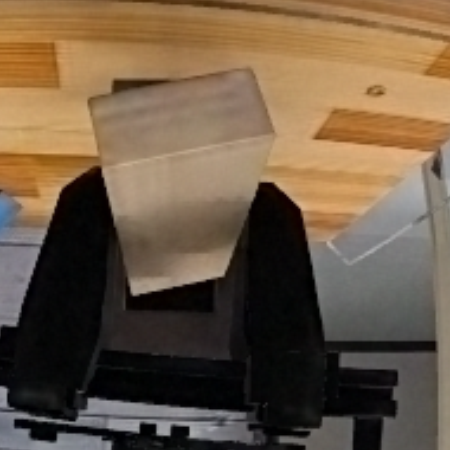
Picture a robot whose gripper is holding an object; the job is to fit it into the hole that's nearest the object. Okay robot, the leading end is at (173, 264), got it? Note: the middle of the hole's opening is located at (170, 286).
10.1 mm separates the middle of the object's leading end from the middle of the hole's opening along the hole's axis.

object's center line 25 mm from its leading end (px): (175, 240)
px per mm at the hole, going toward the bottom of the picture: 3.0
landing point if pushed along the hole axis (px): (172, 272)
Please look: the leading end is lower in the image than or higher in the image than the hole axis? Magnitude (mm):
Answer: higher, 4.6 mm
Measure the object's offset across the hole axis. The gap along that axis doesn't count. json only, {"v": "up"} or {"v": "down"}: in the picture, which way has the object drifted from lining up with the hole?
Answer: {"v": "up"}
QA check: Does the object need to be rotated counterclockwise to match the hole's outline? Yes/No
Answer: No
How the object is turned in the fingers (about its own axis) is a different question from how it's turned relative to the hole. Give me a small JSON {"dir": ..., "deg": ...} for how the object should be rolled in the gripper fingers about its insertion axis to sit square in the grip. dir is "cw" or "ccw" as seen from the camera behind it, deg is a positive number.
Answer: {"dir": "cw", "deg": 17}
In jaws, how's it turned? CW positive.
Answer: -17°
